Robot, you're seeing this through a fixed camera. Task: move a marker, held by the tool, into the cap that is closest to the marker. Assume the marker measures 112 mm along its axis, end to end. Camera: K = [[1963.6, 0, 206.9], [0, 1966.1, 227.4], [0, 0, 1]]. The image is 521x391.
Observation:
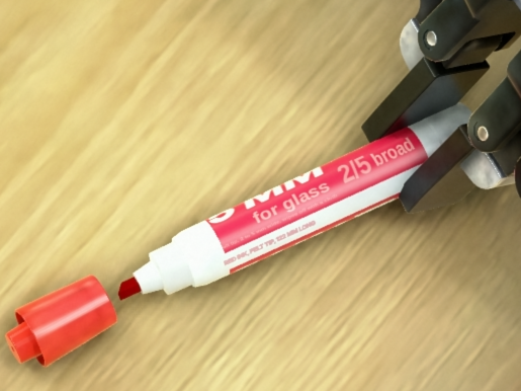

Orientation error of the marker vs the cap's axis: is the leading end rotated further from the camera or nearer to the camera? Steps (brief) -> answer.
Leading end at (117, 294)
50 mm back along its center line: (278, 220)
If it were straight, that would be at (271, 210)
The difference has a component of 2.4 px nearer to the camera
At about 0.92 px/mm, that's 2.4 / 0.92 = 2.6 mm
Its rear end leans asin(2.6 / 50) = 3° that way, so its leading end points further from the camera
Final answer: Further

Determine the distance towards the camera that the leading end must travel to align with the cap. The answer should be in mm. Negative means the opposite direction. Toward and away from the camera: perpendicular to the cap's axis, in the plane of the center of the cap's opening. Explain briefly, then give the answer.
Leading end at (117, 294), cap at (104, 298)
Gap along the axis ≈ 3.4 mm
Pushed straight in, it lands at (107, 300)
Its miss has a component of 1.6 px nearer to the camera
Scale that way ≈ 0.6 px/mm
Offset = 1.6 / 0.6 = 2.7 mm
Final answer: -2.7
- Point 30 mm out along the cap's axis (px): (196, 247)
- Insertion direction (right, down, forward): [-0.86, 0.47, -0.23]
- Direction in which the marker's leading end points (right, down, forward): [-0.90, 0.41, -0.17]
